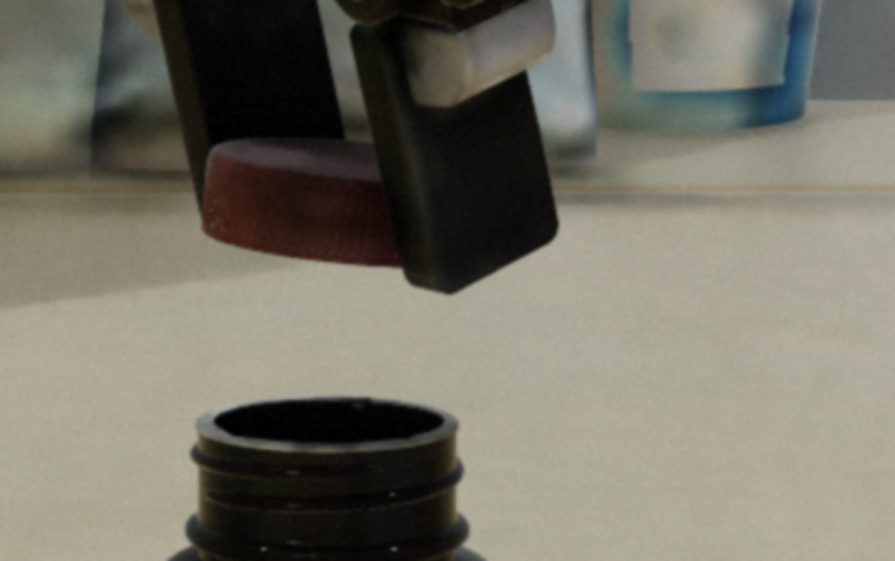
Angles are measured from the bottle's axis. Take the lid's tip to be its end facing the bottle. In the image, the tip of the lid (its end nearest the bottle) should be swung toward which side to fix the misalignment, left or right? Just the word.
right
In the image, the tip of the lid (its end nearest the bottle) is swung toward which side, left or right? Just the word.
left
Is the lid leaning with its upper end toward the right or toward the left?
Its upper end is leaning toward the right.
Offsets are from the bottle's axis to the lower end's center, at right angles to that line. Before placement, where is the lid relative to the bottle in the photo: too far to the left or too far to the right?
It's too far to the right.
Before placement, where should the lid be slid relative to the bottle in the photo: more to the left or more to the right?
It should be slid more to the left.
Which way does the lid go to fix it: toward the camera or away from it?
Toward the camera, 5.6 mm.
